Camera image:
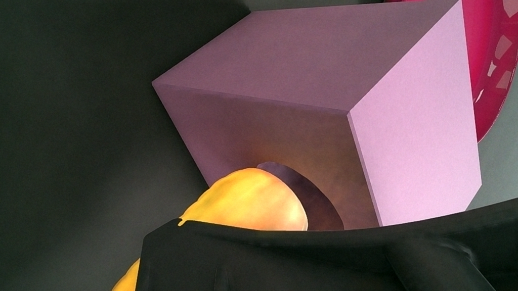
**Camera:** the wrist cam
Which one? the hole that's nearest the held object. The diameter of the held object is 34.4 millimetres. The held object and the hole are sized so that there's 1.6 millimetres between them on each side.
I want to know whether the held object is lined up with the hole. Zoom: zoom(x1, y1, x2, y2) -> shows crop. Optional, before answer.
zoom(150, 11, 430, 291)
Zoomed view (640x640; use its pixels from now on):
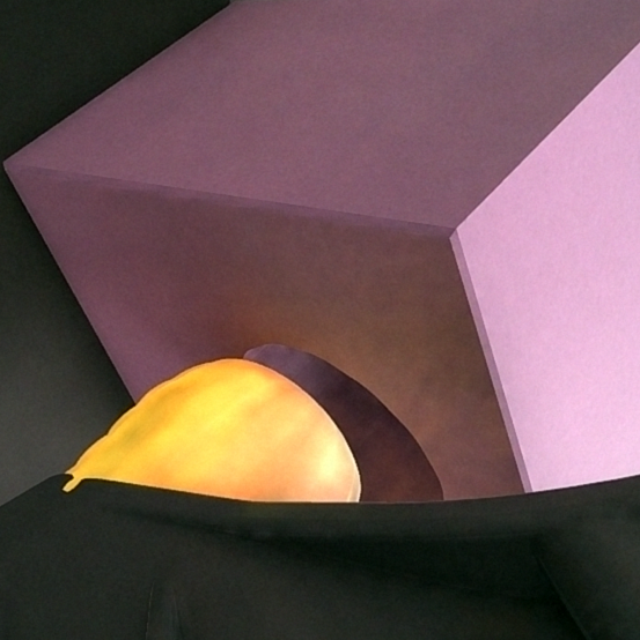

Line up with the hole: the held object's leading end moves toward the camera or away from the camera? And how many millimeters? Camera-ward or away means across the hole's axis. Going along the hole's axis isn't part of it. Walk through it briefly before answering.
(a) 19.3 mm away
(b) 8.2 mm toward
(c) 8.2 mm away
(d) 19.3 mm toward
Leading end at [311, 403], hole at [335, 444]
Gap along the axis ≈ 2.0 mm
Pushed straight in, it lands at [319, 394]
Its miss has a component of 25.5 px toward the camera
Scale that way ≈ 3.11 px/mm
Offset = 25.5 / 3.11 = 8.2 mm
So: c

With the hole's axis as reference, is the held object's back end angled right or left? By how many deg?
left, 1°

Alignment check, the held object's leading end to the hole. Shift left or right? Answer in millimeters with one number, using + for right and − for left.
6.5

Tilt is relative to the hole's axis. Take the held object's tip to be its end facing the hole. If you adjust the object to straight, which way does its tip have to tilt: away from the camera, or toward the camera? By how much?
Away from the camera, 13 degrees

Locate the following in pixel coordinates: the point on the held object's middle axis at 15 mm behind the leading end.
[235, 480]

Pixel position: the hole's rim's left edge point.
[242, 356]

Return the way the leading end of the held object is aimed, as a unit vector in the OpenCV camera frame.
[0.69, -0.67, 0.26]

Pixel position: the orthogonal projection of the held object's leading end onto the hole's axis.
[327, 453]
